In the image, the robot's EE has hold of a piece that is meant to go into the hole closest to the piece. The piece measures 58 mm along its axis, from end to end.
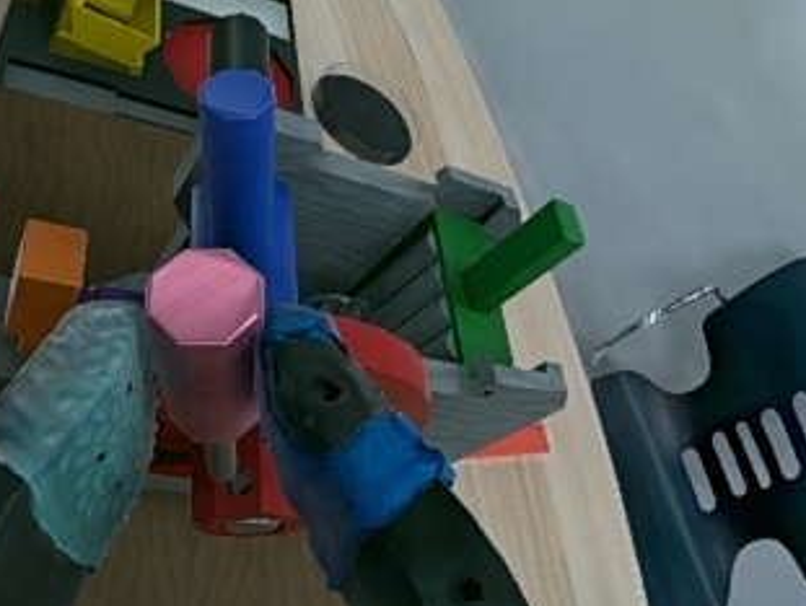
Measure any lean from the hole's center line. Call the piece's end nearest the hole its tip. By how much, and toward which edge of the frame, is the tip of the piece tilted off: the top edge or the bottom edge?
2° toward the bottom edge
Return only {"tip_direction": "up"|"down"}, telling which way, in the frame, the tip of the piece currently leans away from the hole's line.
{"tip_direction": "down"}
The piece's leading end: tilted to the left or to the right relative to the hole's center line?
Left
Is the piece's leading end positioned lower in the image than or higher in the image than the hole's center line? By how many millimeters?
2 mm lower
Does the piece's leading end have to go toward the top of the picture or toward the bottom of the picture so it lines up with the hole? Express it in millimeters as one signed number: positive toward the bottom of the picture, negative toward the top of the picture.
-2
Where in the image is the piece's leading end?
(222, 471)
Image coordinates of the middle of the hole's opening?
(237, 480)
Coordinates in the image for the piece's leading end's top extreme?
(222, 459)
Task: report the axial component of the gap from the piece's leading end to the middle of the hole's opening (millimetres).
12
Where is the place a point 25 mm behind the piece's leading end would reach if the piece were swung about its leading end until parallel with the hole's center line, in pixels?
(179, 425)
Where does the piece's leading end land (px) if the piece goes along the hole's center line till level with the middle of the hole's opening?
(238, 488)
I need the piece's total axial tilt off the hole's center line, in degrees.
12
